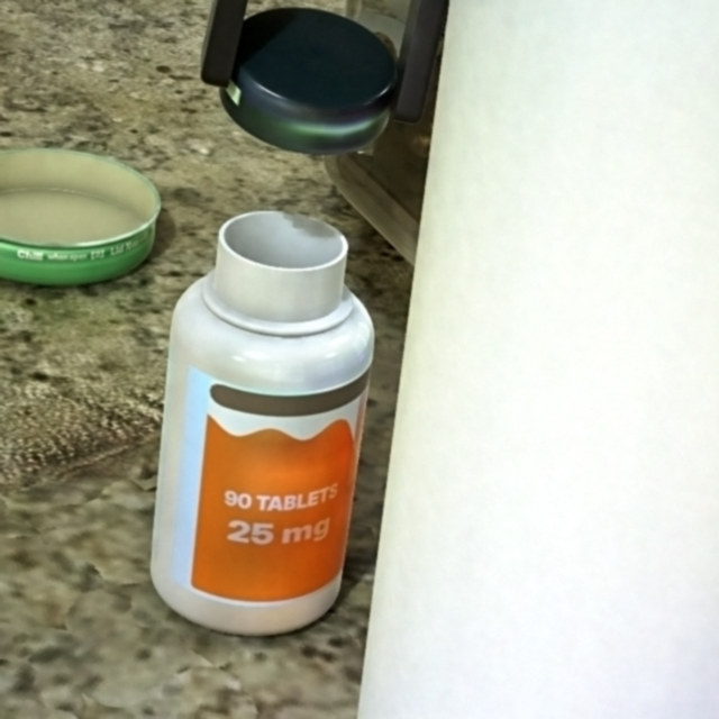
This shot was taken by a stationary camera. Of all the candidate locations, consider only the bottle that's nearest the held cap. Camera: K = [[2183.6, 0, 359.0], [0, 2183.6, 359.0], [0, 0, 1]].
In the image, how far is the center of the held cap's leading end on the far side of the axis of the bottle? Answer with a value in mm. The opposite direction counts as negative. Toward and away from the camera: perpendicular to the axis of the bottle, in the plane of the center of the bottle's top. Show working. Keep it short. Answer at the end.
Leading end at x=303, y=101, bottle at x=283, y=240
Gap along the axis ≈ 38.1 mm
Pushed straight on, it lands at x=287, y=246
Its miss has a component of 5.6 px to the near side
Scale that way ≈ 1.87 px/mm
Offset = 5.6 / 1.87 = 3.0 mm
Answer: -3.0
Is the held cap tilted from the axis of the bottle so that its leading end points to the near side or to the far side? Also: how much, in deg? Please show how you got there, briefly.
Leading end at x=303, y=101
10 mm back along its center line: x=311, y=67
If it were straight, that would be at x=308, y=62
The difference has a component of 3.7 px to the near side
At about 1.65 px/mm, that's 3.7 / 1.65 = 2.2 mm
Its top leans asin(2.2 / 10) = 13° that way, so its leading end points to the far side
Answer: 13° to the far side
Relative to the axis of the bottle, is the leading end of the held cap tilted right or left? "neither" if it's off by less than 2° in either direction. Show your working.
Leading end at x=303, y=101
10 mm back along its center line: x=311, y=67
If it were straight, that would be at x=308, y=62
The difference has a component of 3.4 px right
At about 4.33 px/mm, that's 3.4 / 4.33 = 0.8 mm
Its top leans asin(0.8 / 10) = 5° that way, so its leading end points left
Answer: Left
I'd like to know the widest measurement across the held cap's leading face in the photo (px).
172
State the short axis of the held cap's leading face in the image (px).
101
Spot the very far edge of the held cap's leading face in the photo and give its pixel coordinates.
x=310, y=52
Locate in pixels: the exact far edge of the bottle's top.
x=286, y=211
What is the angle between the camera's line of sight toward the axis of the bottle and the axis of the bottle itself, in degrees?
63
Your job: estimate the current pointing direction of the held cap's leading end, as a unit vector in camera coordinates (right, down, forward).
[-0.19, 0.72, 0.67]
